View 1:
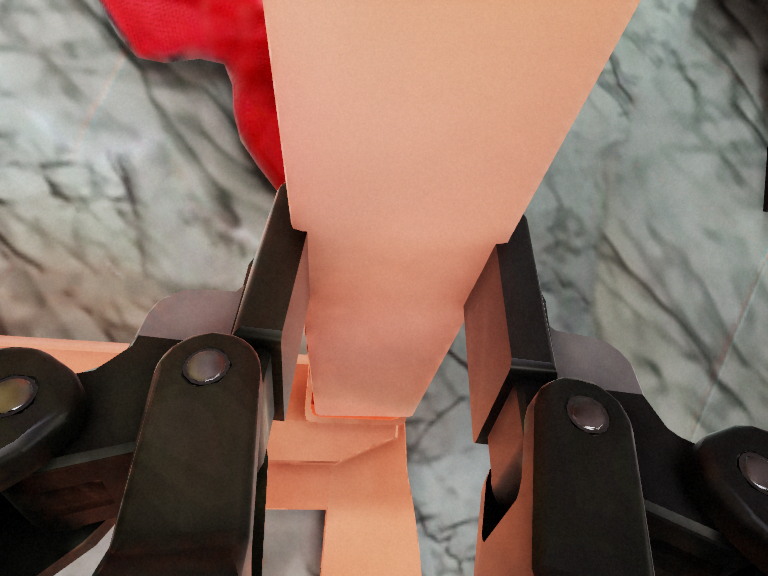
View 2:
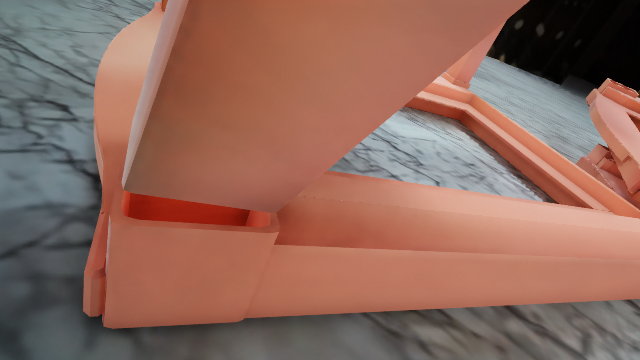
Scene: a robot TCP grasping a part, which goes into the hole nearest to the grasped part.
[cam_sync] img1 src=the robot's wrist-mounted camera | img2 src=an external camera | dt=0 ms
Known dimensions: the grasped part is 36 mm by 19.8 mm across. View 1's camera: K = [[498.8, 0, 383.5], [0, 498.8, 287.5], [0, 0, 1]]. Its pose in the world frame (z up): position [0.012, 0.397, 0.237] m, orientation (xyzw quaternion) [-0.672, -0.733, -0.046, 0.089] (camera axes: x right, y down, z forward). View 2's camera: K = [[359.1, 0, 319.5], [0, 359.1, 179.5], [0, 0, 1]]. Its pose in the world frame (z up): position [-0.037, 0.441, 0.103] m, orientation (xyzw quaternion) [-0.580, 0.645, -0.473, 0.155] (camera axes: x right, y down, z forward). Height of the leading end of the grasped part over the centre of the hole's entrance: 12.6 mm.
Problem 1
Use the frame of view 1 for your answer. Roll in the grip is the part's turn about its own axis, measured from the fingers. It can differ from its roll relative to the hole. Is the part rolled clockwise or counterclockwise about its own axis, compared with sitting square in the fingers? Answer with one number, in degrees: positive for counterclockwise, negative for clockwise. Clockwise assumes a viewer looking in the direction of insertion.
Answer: +6

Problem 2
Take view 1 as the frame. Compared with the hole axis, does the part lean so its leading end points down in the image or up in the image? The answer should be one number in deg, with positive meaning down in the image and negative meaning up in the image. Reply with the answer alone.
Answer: +25

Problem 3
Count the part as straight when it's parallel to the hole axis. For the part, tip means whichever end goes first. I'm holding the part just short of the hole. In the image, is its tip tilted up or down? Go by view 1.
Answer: Down

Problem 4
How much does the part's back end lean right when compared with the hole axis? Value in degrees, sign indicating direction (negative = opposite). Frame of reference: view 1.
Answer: -5

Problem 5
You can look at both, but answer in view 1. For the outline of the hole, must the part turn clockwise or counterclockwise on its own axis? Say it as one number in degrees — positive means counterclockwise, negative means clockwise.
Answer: -1

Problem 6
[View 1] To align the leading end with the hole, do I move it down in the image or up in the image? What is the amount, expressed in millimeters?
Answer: down, 3.3 mm

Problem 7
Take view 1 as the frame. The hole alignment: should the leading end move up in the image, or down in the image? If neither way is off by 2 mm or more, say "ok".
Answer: down
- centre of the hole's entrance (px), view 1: (358, 393)
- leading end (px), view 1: (364, 389)
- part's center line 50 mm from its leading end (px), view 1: (374, 337)
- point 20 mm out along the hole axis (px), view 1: (366, 401)
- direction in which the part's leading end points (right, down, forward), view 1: [-0.09, 0.47, 0.88]
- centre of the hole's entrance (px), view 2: (201, 197)
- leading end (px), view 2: (210, 166)
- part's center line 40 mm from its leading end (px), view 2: (289, 50)
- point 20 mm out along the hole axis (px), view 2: (216, 133)
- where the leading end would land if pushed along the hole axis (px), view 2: (200, 206)
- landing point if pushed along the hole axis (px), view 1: (360, 384)

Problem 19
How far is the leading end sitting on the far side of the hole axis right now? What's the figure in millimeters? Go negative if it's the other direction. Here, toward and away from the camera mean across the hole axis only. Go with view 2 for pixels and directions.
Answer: -3.3
